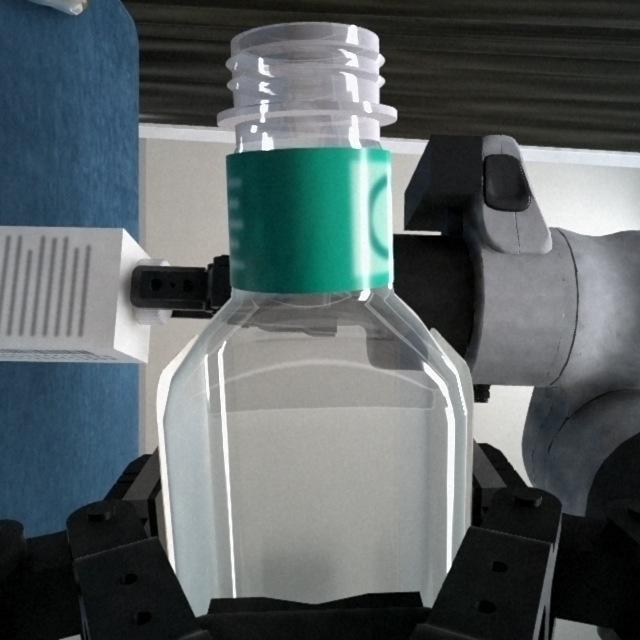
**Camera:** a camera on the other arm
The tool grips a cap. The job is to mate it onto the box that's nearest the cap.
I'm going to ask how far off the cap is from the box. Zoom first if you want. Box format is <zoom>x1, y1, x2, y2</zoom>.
<zoom>10, 140, 300, 430</zoom>
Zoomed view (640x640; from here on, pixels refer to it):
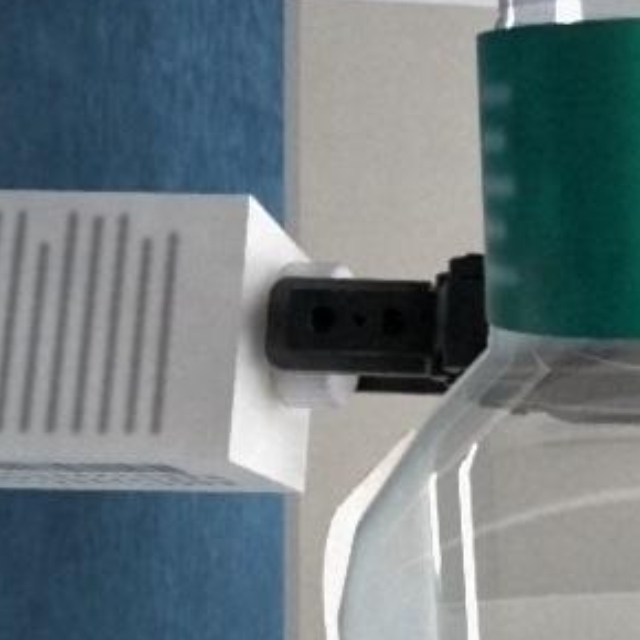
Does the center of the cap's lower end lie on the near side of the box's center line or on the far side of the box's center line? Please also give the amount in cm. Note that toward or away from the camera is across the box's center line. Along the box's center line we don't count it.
far side, 0.04 cm
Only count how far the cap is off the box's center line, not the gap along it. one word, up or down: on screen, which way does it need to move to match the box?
down
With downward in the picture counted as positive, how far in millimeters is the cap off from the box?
-5.1 mm
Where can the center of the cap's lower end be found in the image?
(290, 335)
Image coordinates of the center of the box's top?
(279, 355)
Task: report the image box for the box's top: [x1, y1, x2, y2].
[228, 193, 319, 493]
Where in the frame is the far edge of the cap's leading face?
(311, 335)
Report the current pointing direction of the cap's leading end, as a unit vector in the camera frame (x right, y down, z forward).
[-1.00, -0.02, 0.00]
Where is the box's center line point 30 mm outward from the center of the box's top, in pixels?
(399, 357)
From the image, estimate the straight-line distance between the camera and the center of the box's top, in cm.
34.2 cm
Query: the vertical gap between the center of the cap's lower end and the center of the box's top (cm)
0.26 cm
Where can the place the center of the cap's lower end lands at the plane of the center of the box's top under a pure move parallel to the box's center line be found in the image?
(279, 334)
